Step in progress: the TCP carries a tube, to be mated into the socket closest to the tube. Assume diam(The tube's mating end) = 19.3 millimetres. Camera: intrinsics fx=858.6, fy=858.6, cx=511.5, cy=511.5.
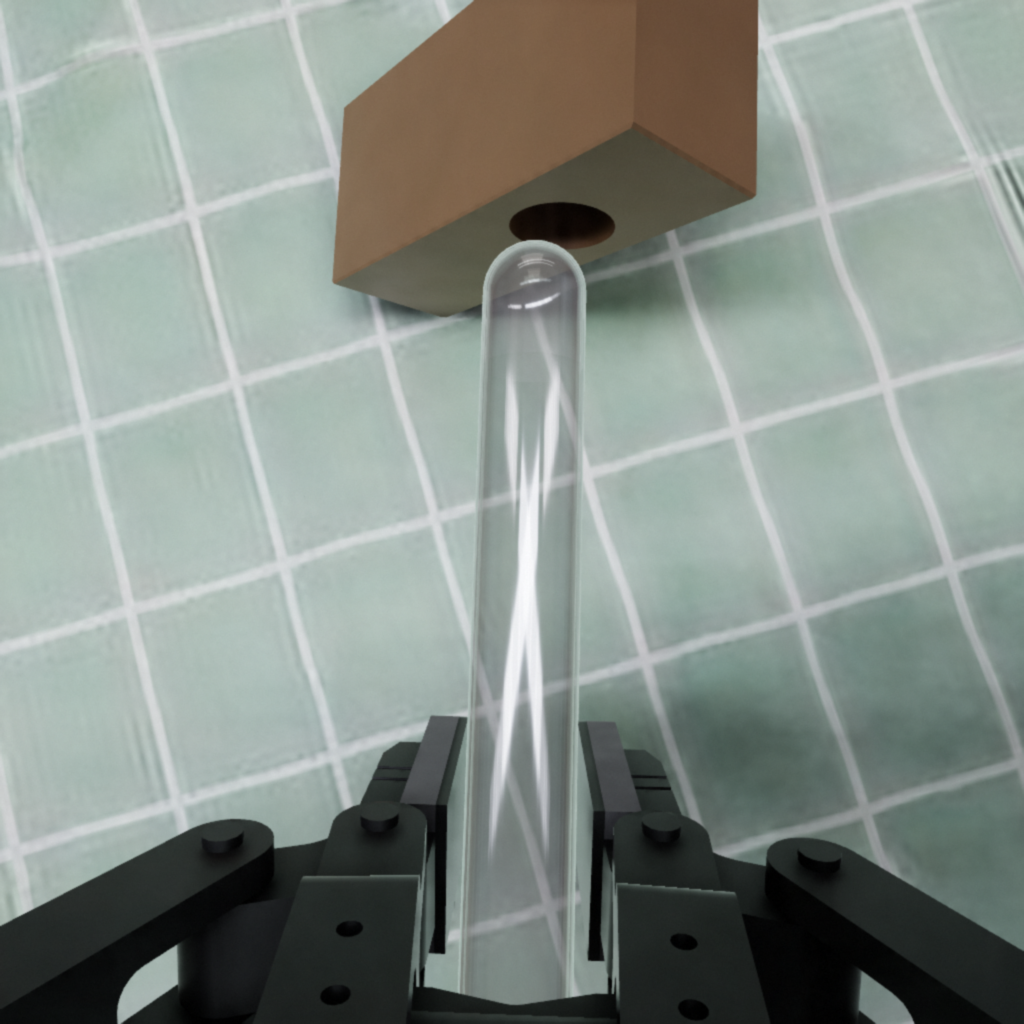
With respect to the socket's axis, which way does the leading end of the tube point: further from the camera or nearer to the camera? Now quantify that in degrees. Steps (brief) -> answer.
If it were straight, the tube would be seen about 66° from end-on
It's seen about 65° from end-on
Its rear end leans 66 - 65 = 1° nearer to the camera, so its leading end points further from the camera
So: 1° further
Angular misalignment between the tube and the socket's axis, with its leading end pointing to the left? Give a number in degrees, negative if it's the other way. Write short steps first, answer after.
Leading end at (535, 245)
50 mm back along its center line: (528, 506)
If it were straight, that would be at (525, 507)
The difference has a component of 3.7 px to the right
At about 5.5 px/mm, that's 3.7 / 5.5 = 0.7 mm
Its rear end leans asin(0.7 / 50) = 1° that way, so its leading end points to the left
So: 1
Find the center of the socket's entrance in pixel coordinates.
(561, 227)
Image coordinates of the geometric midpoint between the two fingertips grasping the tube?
(521, 787)
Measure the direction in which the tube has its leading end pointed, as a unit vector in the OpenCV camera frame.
[0.03, -0.99, 0.14]
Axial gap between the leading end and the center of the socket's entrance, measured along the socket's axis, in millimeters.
3.8 mm
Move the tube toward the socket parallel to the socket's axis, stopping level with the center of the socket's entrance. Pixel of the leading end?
(536, 226)
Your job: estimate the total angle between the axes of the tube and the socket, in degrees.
2
